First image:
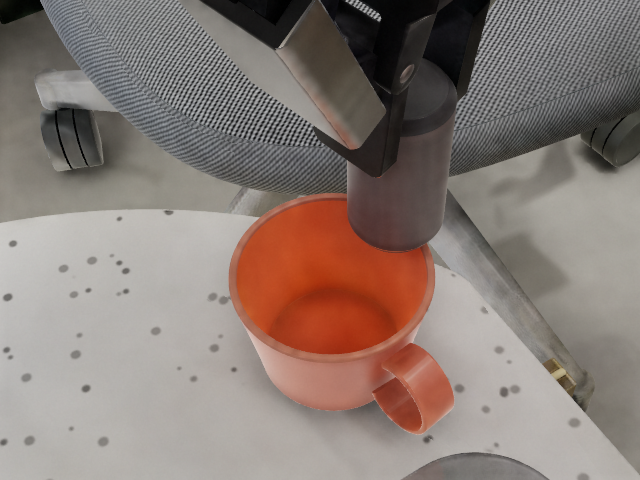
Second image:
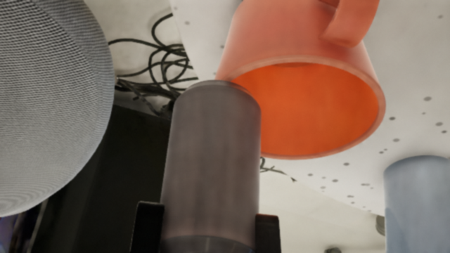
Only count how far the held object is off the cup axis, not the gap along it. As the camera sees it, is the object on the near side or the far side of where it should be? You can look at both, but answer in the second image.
the near side
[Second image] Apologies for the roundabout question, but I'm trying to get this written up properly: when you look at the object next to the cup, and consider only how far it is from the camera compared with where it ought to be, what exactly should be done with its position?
Move it farther from the camera
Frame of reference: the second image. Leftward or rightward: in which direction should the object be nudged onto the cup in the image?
Rightward
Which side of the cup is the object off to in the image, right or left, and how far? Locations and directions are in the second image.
Left, 24.7 mm
